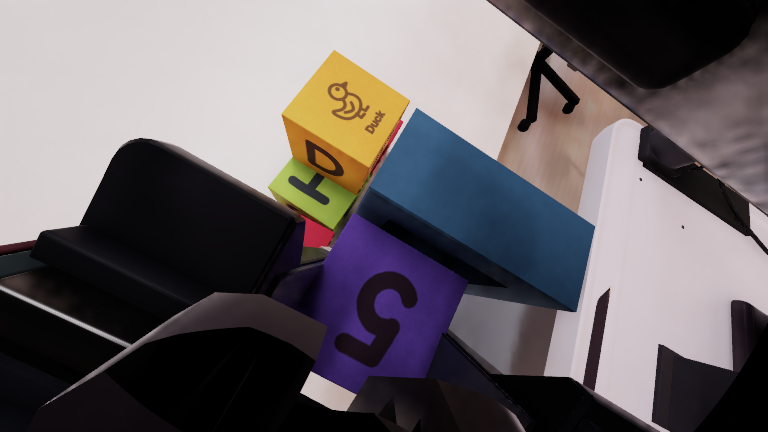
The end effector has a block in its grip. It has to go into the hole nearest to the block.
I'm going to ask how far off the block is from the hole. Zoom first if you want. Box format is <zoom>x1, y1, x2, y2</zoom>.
<zoom>220, 110, 540, 430</zoom>
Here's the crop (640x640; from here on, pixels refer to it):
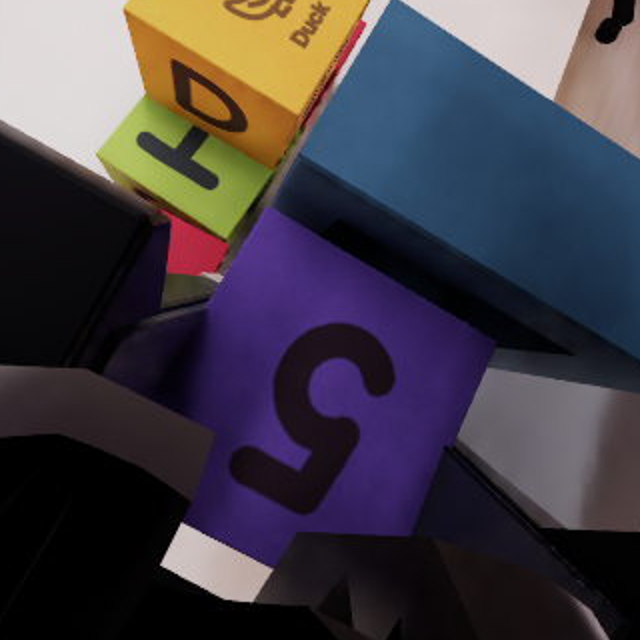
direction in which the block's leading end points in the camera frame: [0.48, -0.85, 0.23]
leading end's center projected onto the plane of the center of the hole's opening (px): (355, 269)

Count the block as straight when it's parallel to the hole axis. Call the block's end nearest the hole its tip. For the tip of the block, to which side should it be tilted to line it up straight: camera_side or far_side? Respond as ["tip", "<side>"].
["tip", "far_side"]

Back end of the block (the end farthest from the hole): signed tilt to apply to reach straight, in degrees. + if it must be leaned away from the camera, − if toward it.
-4°
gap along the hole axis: 2 mm
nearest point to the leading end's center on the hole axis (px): (402, 303)

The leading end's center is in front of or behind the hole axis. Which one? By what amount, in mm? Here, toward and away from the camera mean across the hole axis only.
0 mm
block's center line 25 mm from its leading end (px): (298, 377)
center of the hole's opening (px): (406, 295)
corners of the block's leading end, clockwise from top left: (267, 204), (499, 342), (403, 322), (252, 234)

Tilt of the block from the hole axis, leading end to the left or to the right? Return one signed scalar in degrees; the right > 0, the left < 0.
1

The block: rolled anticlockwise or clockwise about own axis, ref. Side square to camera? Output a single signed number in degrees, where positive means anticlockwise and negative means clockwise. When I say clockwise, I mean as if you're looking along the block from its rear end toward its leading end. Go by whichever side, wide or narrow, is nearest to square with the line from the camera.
-12
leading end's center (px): (351, 277)

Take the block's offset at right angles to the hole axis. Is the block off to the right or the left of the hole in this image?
The left

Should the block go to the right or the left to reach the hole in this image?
The right
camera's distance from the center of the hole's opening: 11.2 cm
